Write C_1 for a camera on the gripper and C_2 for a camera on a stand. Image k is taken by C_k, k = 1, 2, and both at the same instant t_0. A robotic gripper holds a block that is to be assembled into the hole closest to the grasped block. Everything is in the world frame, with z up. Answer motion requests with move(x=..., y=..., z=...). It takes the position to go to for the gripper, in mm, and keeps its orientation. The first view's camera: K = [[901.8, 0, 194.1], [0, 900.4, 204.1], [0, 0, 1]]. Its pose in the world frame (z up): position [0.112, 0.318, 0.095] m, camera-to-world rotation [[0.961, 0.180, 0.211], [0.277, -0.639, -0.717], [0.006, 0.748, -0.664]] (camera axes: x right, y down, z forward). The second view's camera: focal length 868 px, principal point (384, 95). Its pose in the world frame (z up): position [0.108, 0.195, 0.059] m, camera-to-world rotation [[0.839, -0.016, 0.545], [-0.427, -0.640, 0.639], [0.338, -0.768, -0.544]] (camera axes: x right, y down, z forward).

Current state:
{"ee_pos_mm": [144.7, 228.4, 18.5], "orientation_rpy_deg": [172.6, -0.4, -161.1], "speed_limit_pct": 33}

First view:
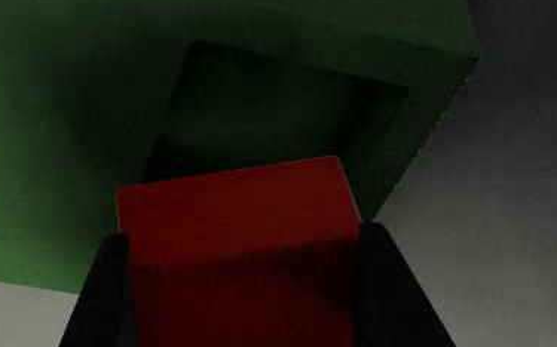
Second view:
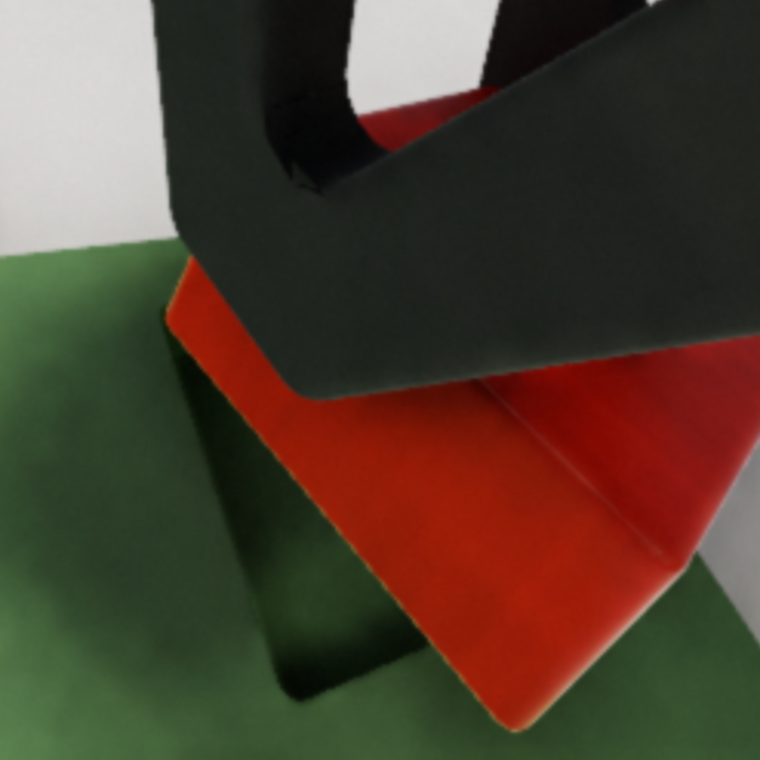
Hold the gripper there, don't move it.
move(x=144.7, y=228.4, z=18.5)
